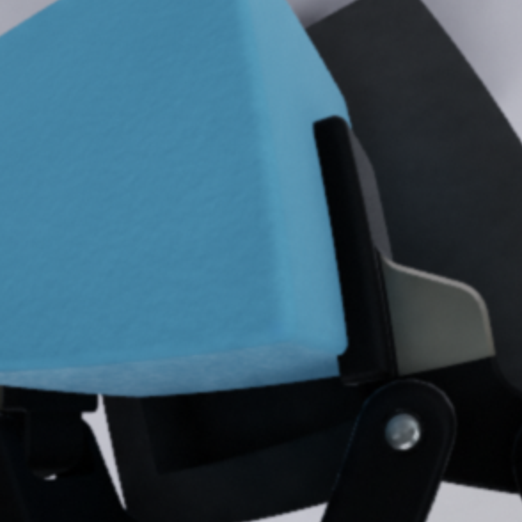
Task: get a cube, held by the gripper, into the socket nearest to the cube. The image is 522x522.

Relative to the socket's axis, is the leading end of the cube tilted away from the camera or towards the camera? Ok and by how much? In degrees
Towards, 1°
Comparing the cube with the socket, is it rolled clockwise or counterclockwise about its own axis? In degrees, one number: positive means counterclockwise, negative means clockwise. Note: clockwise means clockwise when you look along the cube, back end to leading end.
-12
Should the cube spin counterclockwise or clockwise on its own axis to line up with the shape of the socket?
Counterclockwise
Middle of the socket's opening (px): (239, 310)
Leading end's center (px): (243, 251)
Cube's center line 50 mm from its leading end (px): (100, 168)
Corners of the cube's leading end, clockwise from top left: (133, 169), (344, 97), (396, 366), (137, 397)
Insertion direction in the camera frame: [0.53, 0.34, 0.78]
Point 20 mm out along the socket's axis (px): (197, 296)
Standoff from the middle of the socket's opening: 6 mm
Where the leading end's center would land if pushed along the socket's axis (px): (252, 257)
